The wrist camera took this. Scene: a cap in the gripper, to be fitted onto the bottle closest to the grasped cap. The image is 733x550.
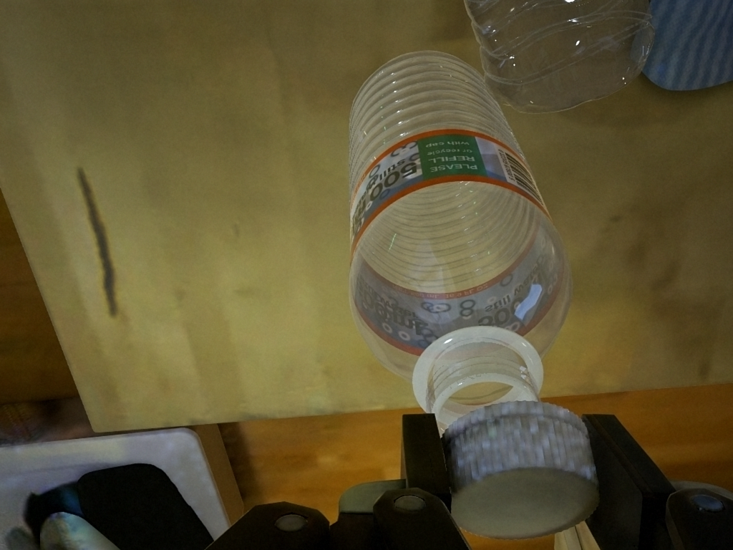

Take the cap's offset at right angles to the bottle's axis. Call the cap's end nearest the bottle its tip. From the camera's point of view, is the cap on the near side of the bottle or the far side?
The near side.
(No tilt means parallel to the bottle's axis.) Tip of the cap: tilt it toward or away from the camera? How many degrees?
Away, 13°
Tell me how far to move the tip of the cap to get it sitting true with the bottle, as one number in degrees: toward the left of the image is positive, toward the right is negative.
3°
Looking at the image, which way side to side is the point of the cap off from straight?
Right
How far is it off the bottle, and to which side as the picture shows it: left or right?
4.6 mm to the right
